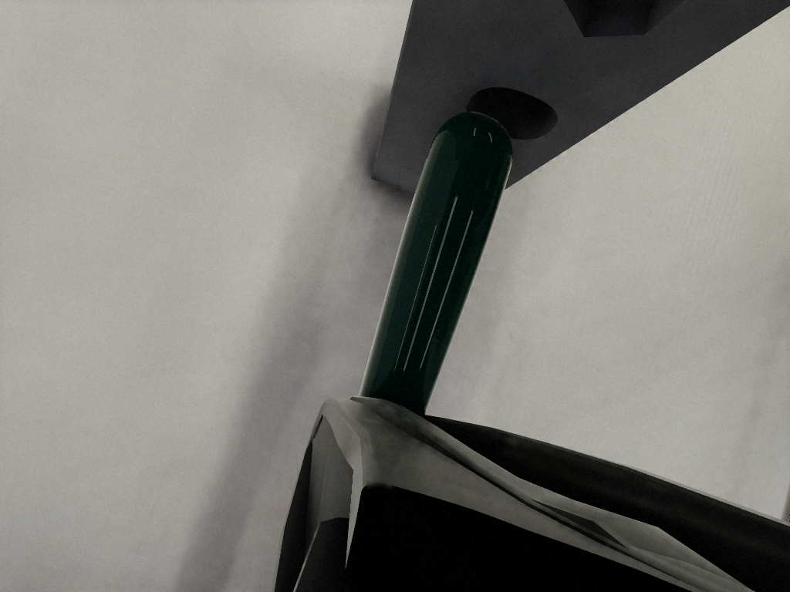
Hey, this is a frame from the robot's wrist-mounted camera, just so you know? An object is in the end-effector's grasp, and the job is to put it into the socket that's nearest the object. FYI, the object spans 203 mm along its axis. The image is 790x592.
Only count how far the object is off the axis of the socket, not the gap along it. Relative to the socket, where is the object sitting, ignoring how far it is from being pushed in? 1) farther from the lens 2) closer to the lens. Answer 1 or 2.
2

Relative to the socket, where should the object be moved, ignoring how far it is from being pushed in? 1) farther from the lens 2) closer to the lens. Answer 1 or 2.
1

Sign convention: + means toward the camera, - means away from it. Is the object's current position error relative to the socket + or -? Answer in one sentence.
The error is +.

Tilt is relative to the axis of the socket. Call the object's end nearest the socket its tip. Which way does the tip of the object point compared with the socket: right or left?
Right

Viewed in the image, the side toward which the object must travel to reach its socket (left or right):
Right

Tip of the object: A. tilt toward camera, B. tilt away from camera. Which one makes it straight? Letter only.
B

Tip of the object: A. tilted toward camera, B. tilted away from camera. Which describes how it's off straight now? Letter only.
A

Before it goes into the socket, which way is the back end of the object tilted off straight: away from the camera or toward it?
The back end is tilted 3° away from the camera.
